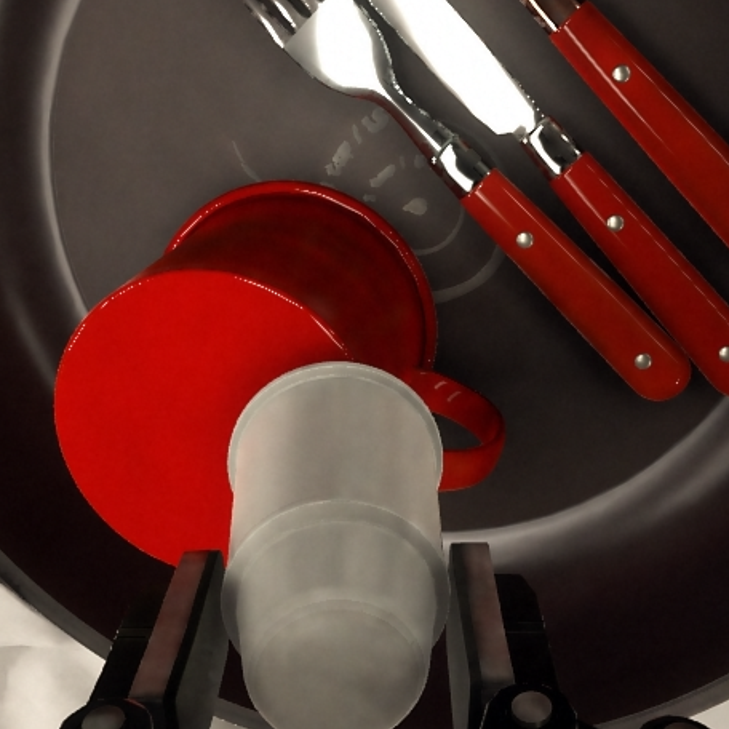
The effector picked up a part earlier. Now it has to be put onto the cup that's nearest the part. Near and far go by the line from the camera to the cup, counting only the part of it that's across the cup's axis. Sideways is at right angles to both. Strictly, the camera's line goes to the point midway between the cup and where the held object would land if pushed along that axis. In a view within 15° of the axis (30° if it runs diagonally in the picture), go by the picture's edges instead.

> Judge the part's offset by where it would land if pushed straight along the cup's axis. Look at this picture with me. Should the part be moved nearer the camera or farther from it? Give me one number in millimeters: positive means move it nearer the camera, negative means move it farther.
-19.2 mm
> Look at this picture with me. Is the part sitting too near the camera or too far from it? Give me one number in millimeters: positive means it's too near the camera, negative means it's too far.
+19.2 mm
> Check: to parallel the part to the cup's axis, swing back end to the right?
No
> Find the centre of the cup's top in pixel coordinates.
[213, 432]
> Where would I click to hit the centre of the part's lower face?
[336, 459]
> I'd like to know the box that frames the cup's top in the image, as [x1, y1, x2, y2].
[53, 271, 380, 580]
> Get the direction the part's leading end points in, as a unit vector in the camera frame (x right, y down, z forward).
[-0.08, -0.29, 0.95]
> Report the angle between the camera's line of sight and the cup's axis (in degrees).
32°
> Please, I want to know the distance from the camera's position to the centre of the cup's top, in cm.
23.7 cm
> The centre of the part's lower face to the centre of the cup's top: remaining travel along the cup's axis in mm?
14.4 mm
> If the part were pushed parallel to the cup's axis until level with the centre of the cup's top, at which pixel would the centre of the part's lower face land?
[349, 430]
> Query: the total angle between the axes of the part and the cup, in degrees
12°
